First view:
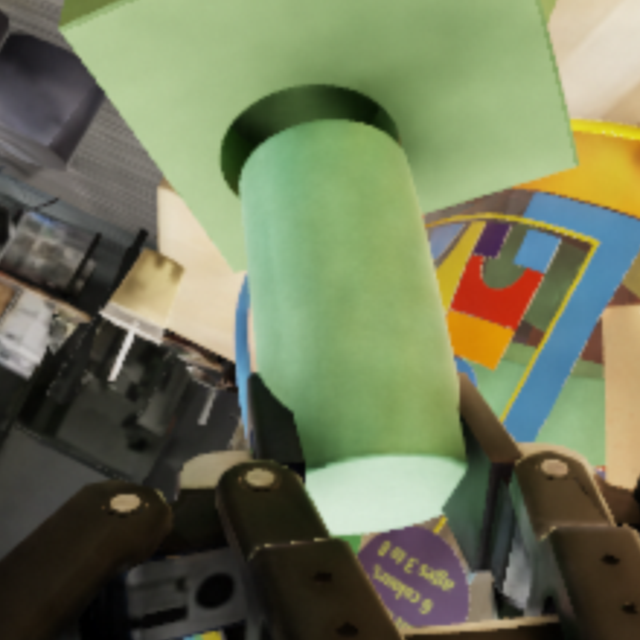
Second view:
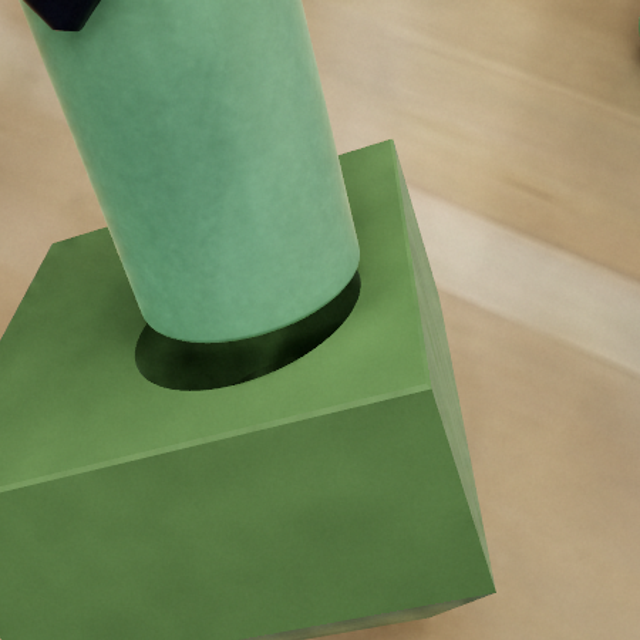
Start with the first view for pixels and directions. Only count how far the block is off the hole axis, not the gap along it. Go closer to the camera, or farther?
Closer.

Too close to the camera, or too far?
Too far.

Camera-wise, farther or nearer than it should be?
Farther

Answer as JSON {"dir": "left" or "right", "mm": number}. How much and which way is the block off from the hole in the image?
{"dir": "right", "mm": 2.2}

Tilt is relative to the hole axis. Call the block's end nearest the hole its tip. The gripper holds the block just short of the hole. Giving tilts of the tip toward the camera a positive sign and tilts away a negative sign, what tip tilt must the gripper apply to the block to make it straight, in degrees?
-5°

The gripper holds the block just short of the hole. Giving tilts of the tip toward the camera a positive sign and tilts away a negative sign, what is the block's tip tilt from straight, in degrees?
+5°
